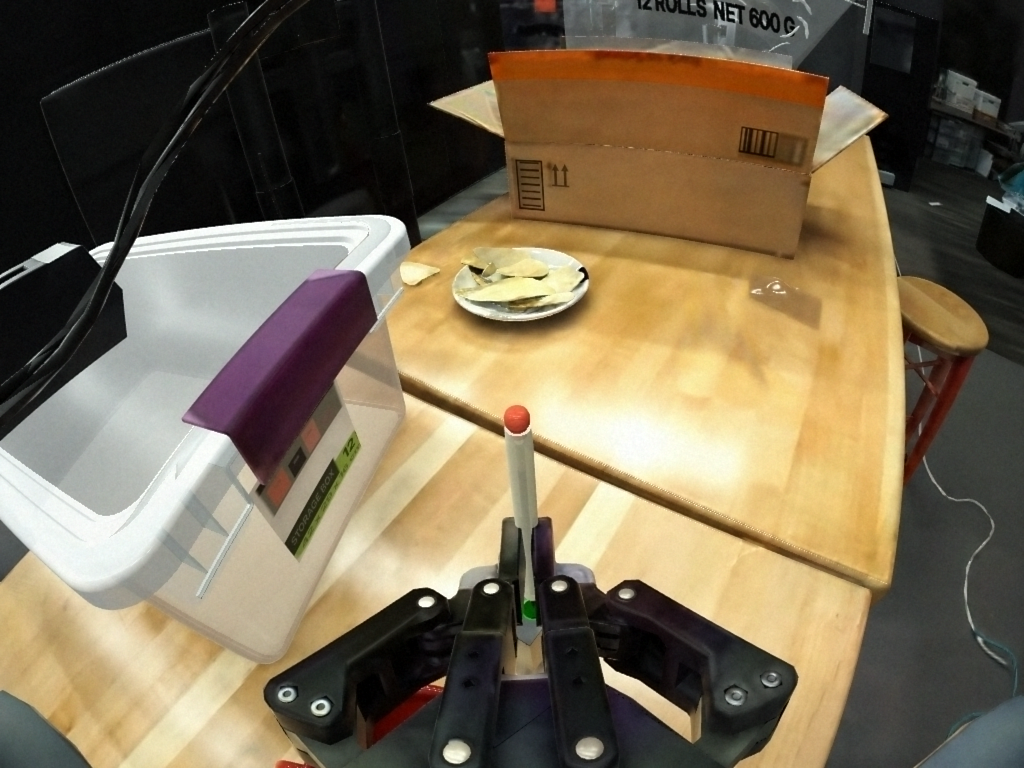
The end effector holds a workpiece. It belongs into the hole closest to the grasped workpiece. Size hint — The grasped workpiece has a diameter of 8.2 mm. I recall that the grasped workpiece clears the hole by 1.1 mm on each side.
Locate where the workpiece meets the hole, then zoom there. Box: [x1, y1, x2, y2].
[480, 550, 580, 650]
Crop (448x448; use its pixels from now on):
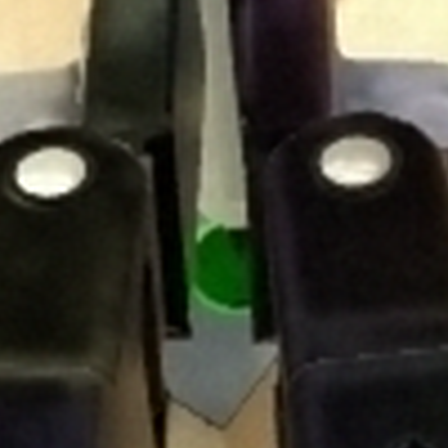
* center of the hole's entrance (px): (239,263)
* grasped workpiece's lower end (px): (241,255)
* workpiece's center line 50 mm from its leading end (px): (220,21)
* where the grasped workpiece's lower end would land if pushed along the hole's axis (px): (242,263)
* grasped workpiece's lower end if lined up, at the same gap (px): (238,256)

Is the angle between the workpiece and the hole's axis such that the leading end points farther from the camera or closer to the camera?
closer
